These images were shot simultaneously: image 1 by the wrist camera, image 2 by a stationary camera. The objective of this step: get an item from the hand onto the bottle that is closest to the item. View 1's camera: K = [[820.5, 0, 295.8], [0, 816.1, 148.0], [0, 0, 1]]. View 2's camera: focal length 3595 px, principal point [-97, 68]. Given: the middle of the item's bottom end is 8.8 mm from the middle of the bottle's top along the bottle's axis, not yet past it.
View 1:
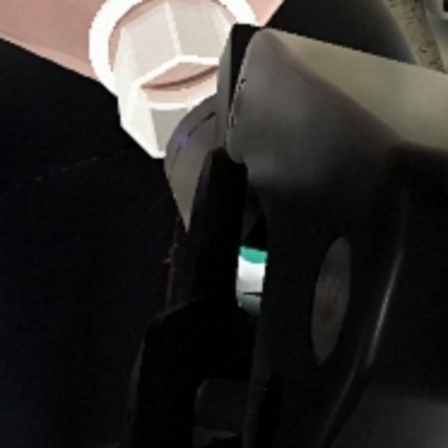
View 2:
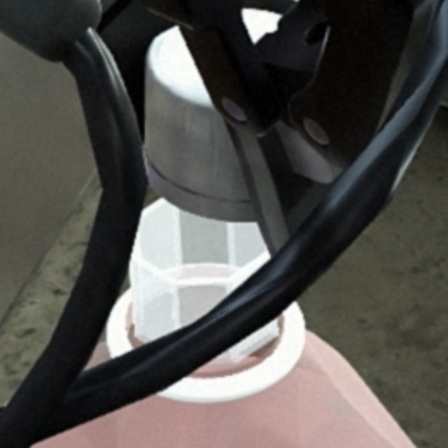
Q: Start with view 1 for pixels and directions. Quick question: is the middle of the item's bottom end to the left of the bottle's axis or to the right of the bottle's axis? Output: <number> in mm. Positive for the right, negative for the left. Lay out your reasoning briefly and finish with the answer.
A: Leading end at [252, 146], bottle at [192, 110]
Gap along the axis ≈ 8.8 mm
Pushed straight on, it lands at [242, 115]
Its miss has a component of 46.4 px to the right
Scale that way ≈ 5.53 px/mm
Offset = 46.4 / 5.53 = 8.4 mm
So: +8.4
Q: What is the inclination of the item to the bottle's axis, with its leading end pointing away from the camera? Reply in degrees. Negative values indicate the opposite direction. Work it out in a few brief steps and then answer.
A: If it were straight, the item would be seen about 43° from end-on
It's seen about 46° from end-on
Its tail end leans 46 - 43 = 3° further from the camera, so its leading end points nearer to the camera
So: -3
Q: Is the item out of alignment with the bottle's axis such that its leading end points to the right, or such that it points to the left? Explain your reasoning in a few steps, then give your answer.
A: Leading end at [252, 146]
10 mm back along its center line: [270, 185]
If it were straight, that would be at [264, 185]
The difference has a component of 5.3 px to the right
At about 5.97 px/mm, that's 5.3 / 5.97 = 0.9 mm
Its tail end leans asin(0.9 / 10) = 5° that way, so its leading end points to the left
So: Left
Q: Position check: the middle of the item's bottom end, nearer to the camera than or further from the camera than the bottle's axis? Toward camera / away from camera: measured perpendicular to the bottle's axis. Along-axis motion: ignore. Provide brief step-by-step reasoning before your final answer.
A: View 1: leading end at [252, 146], bottle at [192, 110]
View 2: leading end at [240, 166], bottle at [201, 235]
Let g be the gap along the axis, d the offset away from view 1's camera, and s the offset to the right in view 1
s ≈ 8.4 mm
In view 1 it looks 8.6 mm out along the axis: 0.64 g + 0.77 d - 0.03 s = 8.6
In view 2 it looks 10.7 mm out along the axis: 0.76 g - 0.23 d + 0.6 s = 10.7
Solving: g = 8.7 mm, d = 4.2 mm
So: Further
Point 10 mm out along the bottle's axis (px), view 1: [201, 147]
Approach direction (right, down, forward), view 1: [-0.25, -0.66, 0.71]
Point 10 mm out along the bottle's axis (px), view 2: [198, 187]
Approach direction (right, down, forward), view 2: [0.10, 0.79, 0.60]
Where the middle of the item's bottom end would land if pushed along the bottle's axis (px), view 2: [243, 207]
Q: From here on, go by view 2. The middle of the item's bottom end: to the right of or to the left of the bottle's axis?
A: Right
